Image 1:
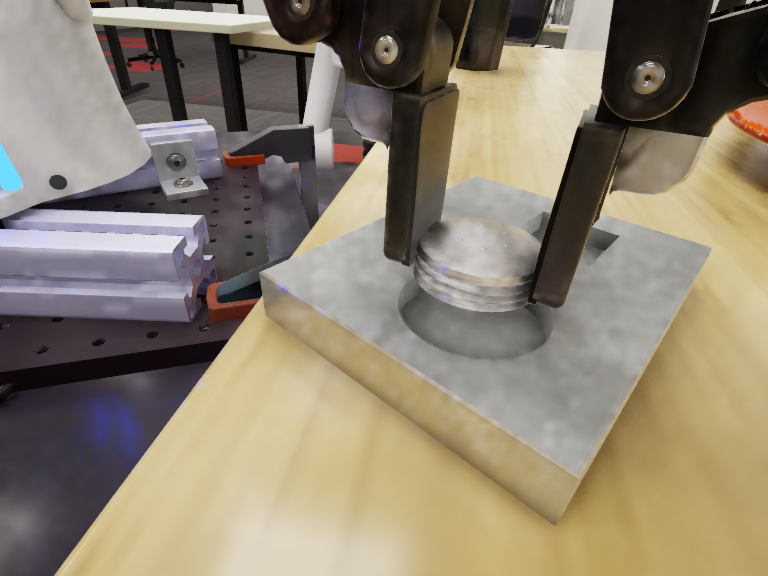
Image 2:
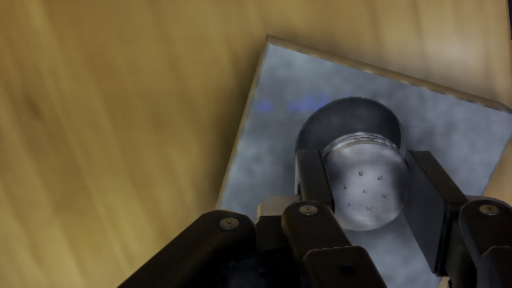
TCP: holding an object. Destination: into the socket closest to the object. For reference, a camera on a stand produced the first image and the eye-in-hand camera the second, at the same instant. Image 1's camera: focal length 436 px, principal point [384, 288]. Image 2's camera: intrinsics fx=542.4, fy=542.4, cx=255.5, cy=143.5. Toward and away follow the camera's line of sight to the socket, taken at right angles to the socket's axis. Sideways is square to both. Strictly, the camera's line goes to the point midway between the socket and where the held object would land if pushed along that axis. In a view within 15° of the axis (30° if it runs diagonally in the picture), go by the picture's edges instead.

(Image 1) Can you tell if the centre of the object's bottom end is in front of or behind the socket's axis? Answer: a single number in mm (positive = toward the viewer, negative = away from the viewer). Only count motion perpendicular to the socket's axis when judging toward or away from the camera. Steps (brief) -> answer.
Image 1: leading end at [475, 274], socket at [474, 306]
Image 2: leading end at [359, 176], socket at [350, 151]
Let g be the gap along the axis, d the offset away from image 1's camera, and s the offset to the right in image 1
s ≈ -1.1 mm
In image 1 it looks 7.6 mm out along the axis: 0.82 g + 0.58 d = 7.6
In image 2 it looks 8.5 mm out along the axis: 0.4 g + 0.87 d - 0.27 s = 8.5
Solving: g = 3.9 mm, d = 7.7 mm
Final answer: -7.7
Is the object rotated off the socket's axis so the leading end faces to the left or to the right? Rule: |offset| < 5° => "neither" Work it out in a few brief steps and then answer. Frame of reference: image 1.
Leading end at [475, 274]
10 mm back along its center line: [482, 238]
If it were straight, that would be at [481, 238]
The difference has a component of 0.5 px to the right
At about 4.4 px/mm, that's 0.5 / 4.4 = 0.1 mm
Its rear end leans asin(0.1 / 10) = 1° that way, so its leading end points to the left
Final answer: neither
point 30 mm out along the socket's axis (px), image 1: [497, 183]
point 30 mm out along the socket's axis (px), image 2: [370, 191]
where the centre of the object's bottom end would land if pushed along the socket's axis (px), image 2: [356, 171]
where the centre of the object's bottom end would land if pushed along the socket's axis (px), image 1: [472, 288]
